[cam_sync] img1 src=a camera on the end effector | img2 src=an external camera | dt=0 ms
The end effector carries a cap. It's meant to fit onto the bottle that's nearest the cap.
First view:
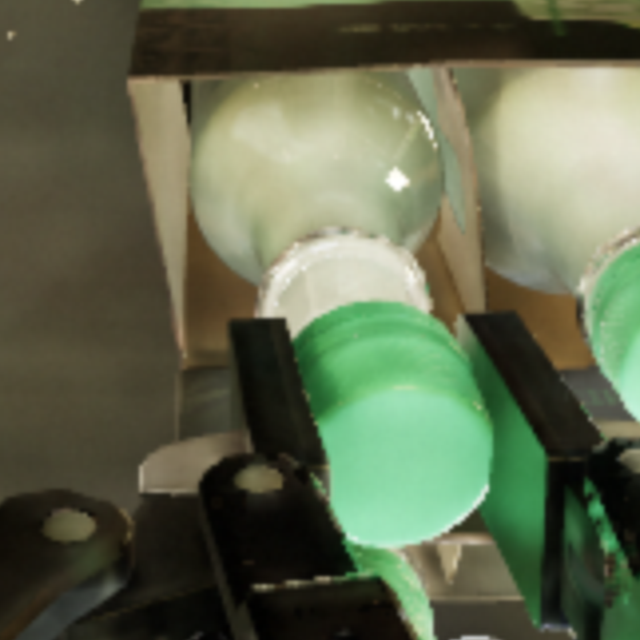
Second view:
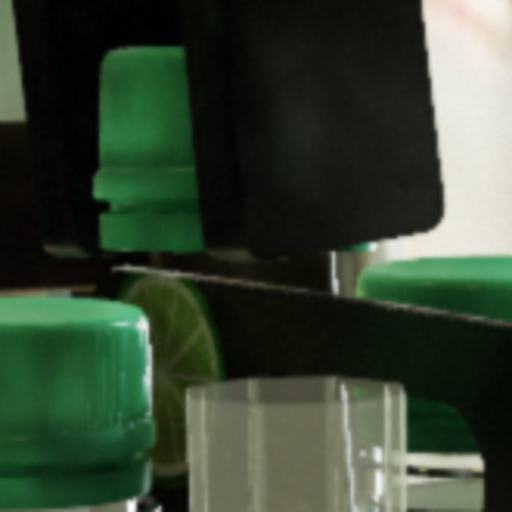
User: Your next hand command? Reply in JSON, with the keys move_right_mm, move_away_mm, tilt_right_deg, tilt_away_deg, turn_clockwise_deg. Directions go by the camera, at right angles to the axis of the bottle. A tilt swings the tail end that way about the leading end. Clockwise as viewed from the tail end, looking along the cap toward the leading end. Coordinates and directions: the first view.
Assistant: {"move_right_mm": -1.5, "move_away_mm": 5.5, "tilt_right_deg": -3, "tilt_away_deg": -5, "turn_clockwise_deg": 0}
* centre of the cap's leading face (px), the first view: [368, 380]
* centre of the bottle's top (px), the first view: [354, 365]
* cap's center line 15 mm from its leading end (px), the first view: [390, 453]
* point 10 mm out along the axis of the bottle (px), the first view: [362, 403]
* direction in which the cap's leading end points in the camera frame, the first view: [-0.05, -0.41, 0.91]
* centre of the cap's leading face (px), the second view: [238, 250]
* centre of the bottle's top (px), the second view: [295, 390]
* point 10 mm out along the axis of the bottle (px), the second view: [293, 282]
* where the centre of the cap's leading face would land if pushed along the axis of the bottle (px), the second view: [241, 395]
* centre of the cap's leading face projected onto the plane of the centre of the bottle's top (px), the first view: [357, 329]
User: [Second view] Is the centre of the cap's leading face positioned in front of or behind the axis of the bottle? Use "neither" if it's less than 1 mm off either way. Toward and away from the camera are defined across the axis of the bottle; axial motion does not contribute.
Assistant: in front
